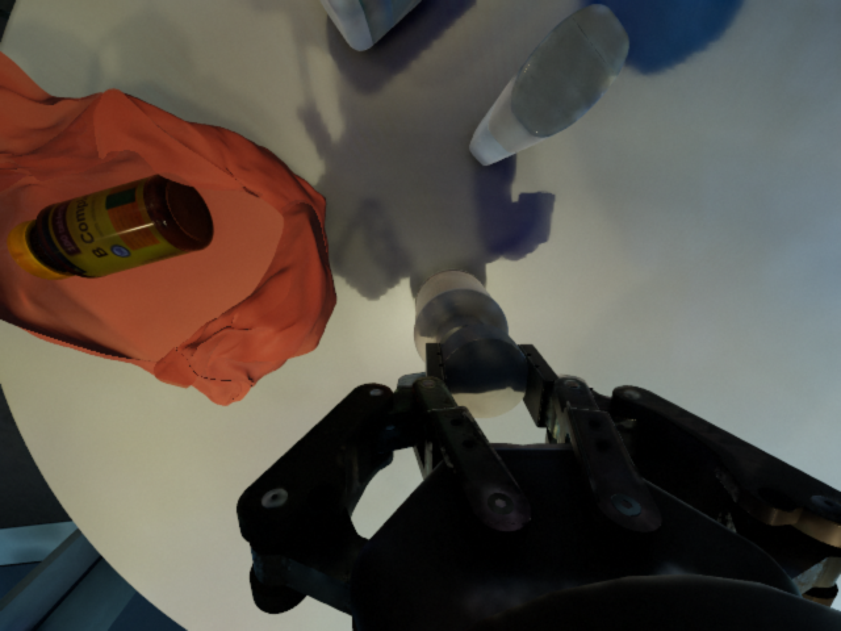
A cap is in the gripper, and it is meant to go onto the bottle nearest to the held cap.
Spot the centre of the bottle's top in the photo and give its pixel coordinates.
[466, 352]
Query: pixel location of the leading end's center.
[478, 360]
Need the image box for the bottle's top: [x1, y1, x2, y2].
[437, 325, 496, 379]
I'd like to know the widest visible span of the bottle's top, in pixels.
59 px
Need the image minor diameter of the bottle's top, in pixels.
54 px
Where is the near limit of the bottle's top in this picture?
[457, 326]
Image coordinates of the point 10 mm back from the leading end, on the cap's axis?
[481, 370]
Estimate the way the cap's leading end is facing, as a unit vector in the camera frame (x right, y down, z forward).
[0.00, -0.33, 0.95]
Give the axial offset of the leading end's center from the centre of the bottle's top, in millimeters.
16.2 mm
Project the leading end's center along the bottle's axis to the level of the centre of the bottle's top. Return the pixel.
[473, 347]
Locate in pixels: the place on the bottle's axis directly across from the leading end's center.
[470, 366]
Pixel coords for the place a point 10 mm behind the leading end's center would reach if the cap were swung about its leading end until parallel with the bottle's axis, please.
[481, 370]
